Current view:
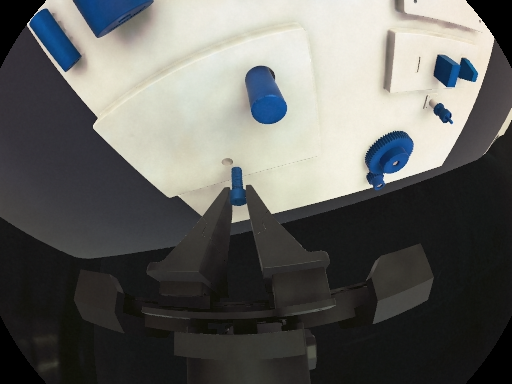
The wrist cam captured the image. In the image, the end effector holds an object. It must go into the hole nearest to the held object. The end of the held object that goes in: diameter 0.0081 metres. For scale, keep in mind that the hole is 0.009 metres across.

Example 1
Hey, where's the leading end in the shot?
[236, 169]

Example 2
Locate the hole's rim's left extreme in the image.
[221, 162]

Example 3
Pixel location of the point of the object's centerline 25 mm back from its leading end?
[238, 198]

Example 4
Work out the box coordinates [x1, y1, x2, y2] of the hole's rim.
[221, 158, 232, 166]

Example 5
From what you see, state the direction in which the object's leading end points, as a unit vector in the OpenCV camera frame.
[-0.11, -0.86, 0.50]

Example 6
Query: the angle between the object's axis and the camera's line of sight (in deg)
53 degrees

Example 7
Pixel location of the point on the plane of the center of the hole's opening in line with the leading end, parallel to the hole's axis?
[236, 159]

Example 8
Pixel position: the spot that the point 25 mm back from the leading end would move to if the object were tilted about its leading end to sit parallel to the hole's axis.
[238, 197]

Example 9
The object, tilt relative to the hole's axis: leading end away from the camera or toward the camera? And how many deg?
toward, 3 degrees

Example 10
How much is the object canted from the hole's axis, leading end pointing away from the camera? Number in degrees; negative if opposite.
-3

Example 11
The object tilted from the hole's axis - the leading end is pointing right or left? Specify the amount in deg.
0 degrees

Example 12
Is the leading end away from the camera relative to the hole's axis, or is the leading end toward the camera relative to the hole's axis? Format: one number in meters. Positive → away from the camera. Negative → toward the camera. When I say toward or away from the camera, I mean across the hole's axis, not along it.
-0.0024
